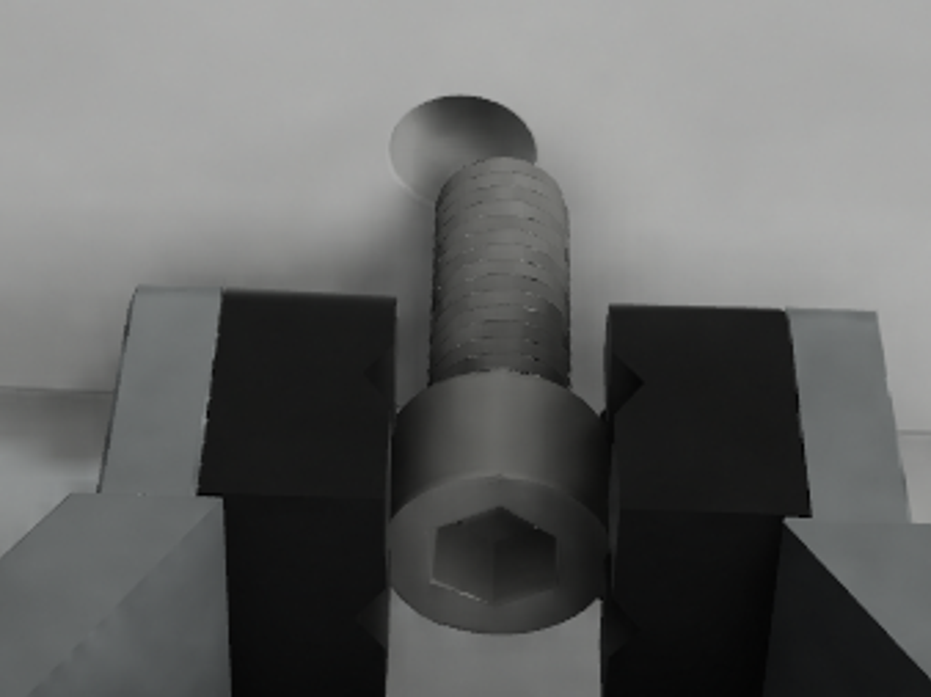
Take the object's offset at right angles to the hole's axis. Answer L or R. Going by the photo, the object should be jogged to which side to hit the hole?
L

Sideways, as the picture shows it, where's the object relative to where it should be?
Too far right

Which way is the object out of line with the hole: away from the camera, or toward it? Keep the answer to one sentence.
It is out of line away from the camera.
